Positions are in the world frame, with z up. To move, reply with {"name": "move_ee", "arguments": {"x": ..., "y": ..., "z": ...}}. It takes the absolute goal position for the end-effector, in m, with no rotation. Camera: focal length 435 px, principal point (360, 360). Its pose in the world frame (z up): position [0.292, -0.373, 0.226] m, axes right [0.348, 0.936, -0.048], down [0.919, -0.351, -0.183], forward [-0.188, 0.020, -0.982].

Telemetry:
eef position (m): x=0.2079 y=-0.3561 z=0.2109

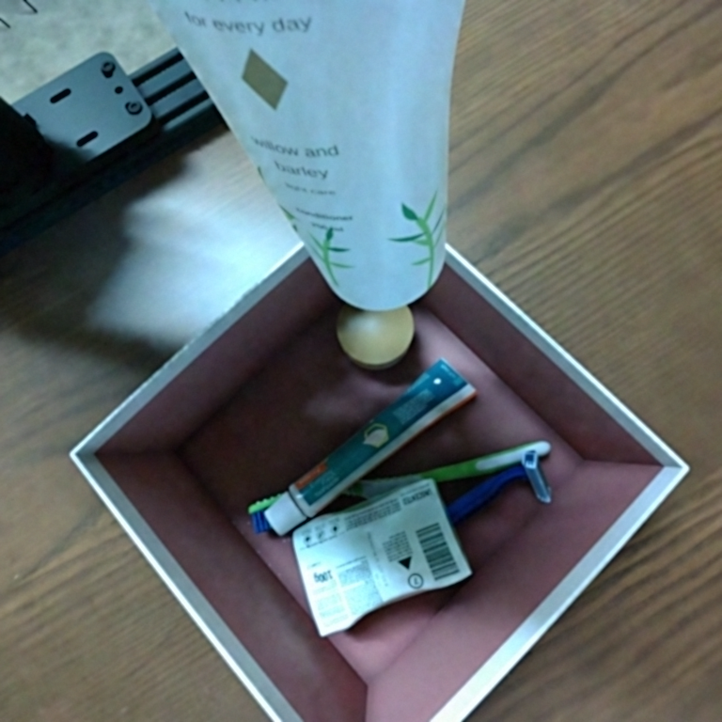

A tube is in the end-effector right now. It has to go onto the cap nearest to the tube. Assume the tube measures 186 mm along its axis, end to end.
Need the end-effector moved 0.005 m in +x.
{"name": "move_ee", "arguments": {"x": 0.2129, "y": -0.3561, "z": 0.2109}}
